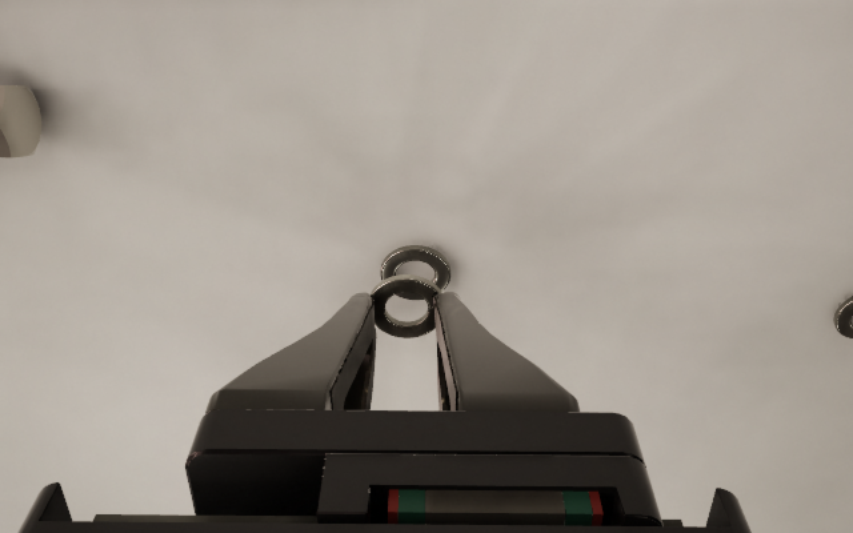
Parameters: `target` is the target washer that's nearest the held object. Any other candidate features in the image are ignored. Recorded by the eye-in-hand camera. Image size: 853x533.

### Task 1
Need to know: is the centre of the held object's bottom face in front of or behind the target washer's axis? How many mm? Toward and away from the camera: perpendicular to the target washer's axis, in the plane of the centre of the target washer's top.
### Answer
8.5 mm in front

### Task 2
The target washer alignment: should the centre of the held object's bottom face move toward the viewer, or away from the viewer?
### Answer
away

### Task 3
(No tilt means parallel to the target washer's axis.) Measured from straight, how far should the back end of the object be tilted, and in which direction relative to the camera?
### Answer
6°, away from the camera

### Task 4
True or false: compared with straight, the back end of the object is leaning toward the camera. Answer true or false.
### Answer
true

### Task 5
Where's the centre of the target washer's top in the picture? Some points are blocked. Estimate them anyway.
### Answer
(415, 276)

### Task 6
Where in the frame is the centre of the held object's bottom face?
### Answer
(406, 304)

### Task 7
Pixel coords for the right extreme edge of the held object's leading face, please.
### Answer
(445, 306)

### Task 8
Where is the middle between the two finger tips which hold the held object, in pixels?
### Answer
(406, 311)

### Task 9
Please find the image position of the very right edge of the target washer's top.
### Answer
(451, 277)

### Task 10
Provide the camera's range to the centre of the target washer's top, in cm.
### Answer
22.7 cm

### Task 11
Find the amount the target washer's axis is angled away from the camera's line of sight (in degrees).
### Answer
43

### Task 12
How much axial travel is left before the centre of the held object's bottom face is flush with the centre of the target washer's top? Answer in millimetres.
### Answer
19.8 mm

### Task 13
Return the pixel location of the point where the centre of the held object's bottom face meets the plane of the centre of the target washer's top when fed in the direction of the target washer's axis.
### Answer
(409, 253)
